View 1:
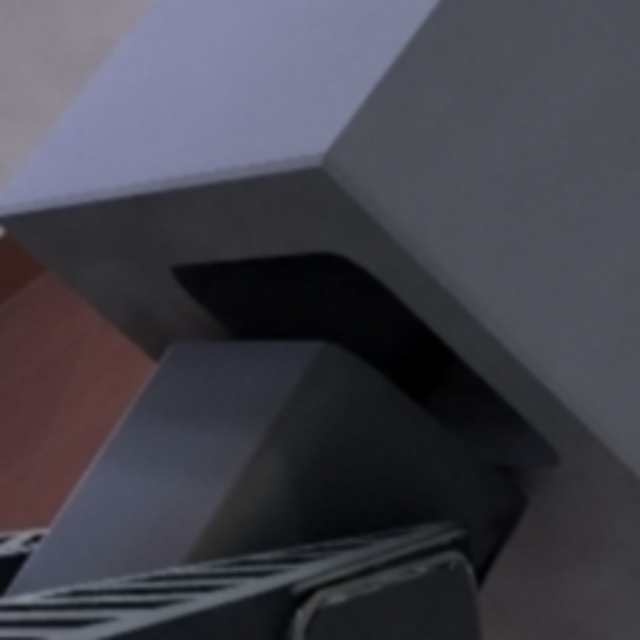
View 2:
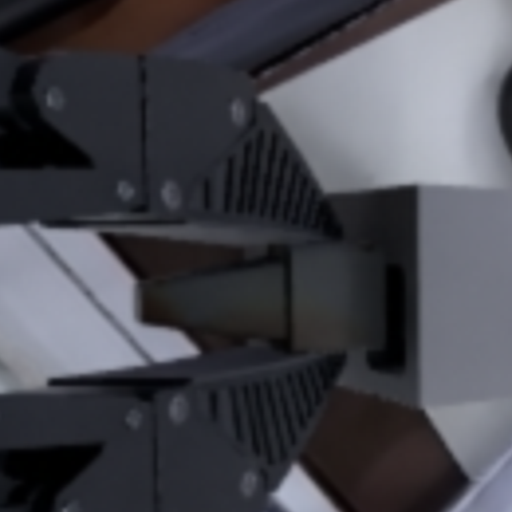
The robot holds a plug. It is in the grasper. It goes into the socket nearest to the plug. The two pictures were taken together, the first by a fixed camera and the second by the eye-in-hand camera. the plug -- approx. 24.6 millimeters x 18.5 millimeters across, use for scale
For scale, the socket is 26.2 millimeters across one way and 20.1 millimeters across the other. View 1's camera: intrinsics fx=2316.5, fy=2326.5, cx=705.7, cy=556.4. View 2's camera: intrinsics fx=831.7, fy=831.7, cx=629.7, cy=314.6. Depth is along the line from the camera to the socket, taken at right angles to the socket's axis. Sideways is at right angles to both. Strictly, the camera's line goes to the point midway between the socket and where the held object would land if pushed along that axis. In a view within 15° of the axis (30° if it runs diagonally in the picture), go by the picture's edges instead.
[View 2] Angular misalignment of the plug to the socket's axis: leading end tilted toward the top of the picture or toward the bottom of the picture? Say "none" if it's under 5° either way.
none

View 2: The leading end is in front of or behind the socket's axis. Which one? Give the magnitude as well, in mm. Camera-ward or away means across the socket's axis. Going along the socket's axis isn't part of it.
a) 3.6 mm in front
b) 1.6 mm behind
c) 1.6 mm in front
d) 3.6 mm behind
d

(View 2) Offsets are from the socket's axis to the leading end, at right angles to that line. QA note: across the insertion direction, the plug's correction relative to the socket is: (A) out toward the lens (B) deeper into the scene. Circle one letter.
A

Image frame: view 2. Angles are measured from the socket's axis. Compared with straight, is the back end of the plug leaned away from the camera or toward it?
Away from the camera

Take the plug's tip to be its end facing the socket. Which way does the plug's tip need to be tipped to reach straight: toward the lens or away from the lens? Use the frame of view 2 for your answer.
Away from the lens, by 4.0°.

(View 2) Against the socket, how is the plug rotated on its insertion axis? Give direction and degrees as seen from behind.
Clockwise 1.7°

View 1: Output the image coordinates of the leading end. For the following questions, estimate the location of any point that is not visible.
(346, 423)

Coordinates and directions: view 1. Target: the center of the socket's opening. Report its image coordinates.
(359, 364)

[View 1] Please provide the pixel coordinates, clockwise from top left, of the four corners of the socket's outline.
(157, 266), (348, 249), (577, 468), (369, 457)

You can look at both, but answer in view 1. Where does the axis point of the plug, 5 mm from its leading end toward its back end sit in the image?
(307, 486)

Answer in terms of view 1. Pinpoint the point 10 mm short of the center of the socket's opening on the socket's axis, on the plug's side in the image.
(270, 489)

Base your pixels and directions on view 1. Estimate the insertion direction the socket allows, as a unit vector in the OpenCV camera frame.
[0.51, -0.80, 0.32]

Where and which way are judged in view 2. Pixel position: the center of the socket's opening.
(384, 319)

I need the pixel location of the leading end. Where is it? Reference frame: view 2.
(370, 294)

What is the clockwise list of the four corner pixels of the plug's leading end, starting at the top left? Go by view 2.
(355, 242), (384, 244), (385, 350), (356, 341)

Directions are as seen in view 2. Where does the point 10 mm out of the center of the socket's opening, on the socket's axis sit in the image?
(344, 321)

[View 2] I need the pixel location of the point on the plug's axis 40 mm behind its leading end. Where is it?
(185, 301)

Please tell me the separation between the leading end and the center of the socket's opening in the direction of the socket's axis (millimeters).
1.7 mm

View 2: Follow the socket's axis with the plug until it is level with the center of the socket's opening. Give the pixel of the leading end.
(376, 294)

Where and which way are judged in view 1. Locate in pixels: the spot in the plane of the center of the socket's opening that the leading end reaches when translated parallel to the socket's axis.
(360, 403)

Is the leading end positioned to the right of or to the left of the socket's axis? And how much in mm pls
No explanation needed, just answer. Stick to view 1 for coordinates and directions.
Right, 1.5 mm

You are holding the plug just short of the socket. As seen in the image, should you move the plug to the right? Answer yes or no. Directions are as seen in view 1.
No

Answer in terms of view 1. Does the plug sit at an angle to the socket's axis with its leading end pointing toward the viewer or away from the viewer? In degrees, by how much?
Toward, 0.9°
